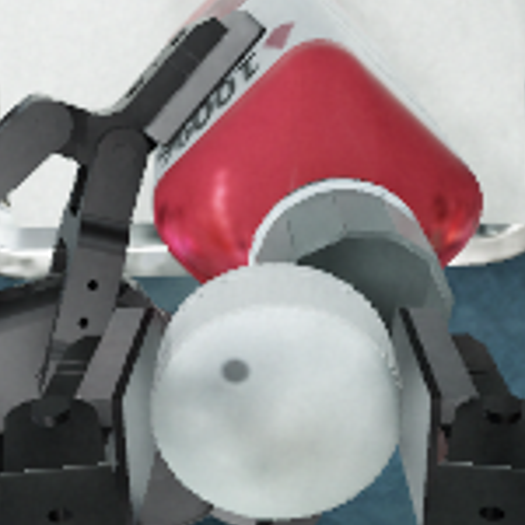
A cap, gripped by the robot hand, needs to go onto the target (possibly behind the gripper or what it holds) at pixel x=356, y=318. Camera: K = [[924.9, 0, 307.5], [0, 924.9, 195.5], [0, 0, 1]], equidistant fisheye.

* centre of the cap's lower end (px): x=275, y=369
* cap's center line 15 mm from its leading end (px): x=277, y=413
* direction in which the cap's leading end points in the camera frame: [-0.05, -0.31, 0.95]
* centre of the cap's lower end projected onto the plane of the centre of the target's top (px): x=274, y=356
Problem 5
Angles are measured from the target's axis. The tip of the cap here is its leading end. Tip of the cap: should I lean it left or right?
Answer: Left.
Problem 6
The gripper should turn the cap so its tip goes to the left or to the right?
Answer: So the tip goes to the left.
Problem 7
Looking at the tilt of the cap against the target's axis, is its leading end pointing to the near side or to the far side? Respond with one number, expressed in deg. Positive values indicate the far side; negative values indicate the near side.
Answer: +7
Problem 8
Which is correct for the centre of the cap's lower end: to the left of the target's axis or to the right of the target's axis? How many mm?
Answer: left, 15.7 mm
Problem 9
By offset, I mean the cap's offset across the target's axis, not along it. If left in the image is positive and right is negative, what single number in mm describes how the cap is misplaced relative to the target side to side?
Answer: +15.7 mm
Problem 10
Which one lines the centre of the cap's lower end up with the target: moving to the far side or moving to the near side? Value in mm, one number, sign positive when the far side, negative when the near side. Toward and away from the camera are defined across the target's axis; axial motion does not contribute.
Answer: -4.2
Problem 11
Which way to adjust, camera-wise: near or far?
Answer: Near.
